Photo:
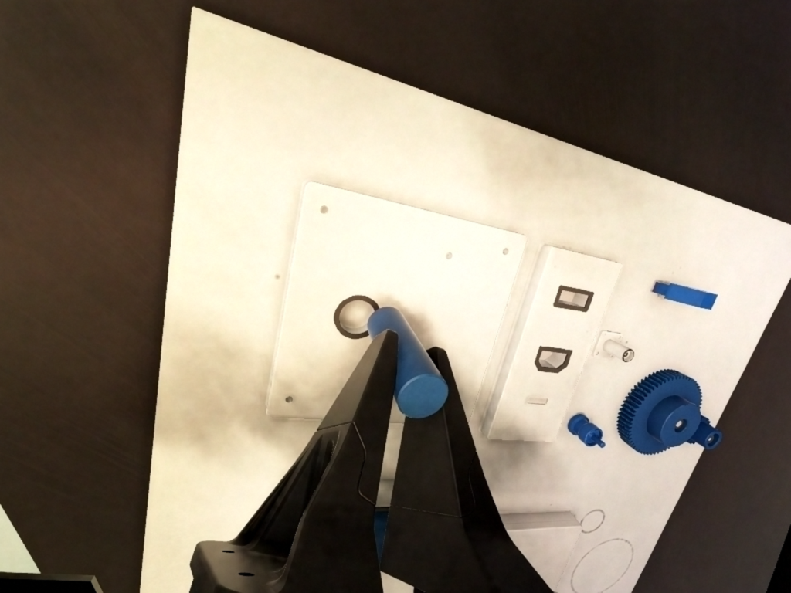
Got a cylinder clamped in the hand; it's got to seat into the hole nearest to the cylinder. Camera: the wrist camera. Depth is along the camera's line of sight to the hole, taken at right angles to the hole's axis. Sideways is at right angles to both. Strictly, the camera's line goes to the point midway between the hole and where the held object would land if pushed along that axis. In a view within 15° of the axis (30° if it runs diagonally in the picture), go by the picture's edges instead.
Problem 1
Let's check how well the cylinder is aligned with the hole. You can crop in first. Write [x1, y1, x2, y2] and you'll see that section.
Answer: [290, 230, 450, 390]
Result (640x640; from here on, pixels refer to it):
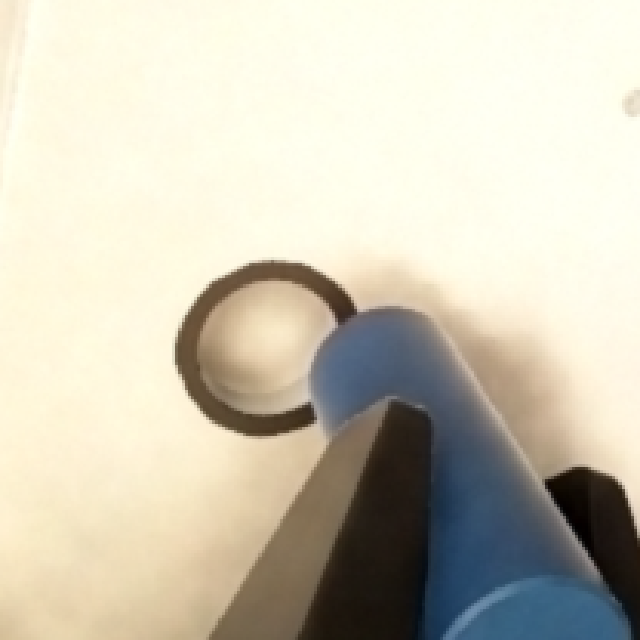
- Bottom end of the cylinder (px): [382, 374]
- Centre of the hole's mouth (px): [270, 350]
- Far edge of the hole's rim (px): [303, 408]
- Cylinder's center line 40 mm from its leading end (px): [497, 599]
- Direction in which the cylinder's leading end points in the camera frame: [-0.25, -0.38, 0.89]
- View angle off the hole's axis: 22 deg
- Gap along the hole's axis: 0.0199 m
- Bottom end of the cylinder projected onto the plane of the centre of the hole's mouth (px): [343, 314]
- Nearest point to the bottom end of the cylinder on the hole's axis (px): [300, 415]
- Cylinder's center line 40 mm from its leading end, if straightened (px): [499, 555]
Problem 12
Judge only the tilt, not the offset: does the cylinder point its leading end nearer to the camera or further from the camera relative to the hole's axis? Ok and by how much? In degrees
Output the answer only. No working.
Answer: Nearer, 5 deg
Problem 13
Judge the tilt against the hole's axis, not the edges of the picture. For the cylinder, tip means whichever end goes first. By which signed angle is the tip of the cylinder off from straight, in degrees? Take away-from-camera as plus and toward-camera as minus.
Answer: -5°
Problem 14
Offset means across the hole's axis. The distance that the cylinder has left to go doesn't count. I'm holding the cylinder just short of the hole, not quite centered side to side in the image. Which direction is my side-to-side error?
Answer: Rightward.
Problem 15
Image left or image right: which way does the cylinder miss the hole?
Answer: Image right
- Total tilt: 6 deg
